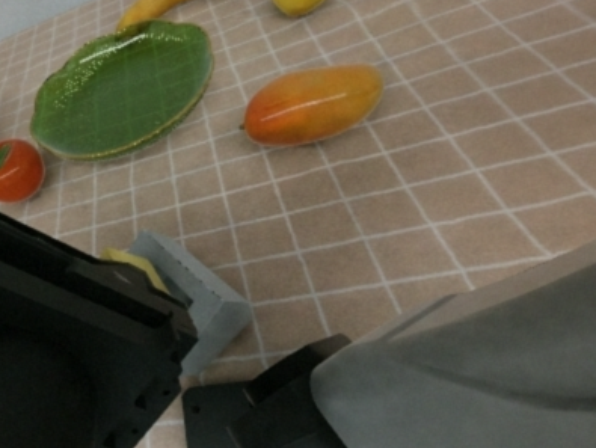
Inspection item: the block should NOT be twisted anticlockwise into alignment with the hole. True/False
False
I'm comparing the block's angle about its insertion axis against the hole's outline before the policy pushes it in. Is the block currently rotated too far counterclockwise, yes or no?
No.
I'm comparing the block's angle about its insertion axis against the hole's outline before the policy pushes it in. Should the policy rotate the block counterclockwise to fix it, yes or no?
Yes.
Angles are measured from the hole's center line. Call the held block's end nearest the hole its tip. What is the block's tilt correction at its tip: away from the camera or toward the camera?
The tip needs 11° away from the camera.
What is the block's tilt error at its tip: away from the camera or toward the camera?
The tip is off by 11° toward the camera.
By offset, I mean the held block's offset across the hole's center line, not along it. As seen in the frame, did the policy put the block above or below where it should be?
Above
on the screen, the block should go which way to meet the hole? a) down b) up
a
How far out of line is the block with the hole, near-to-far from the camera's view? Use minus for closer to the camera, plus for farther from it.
+2.5 mm
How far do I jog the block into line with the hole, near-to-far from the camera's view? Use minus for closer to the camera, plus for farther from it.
-2.5 mm
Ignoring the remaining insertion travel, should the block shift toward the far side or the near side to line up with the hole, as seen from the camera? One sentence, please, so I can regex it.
It should shift toward the near side.
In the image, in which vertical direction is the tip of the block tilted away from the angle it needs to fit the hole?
Down
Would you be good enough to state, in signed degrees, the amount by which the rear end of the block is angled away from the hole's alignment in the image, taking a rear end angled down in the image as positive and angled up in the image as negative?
-10°
